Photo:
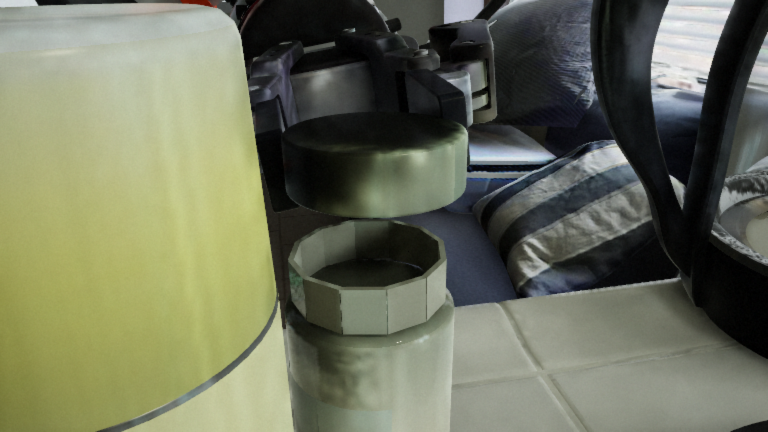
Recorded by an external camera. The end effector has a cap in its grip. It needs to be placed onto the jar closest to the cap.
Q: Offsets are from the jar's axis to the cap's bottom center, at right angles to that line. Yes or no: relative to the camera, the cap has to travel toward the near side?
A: Yes

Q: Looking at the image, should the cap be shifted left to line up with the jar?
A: Yes
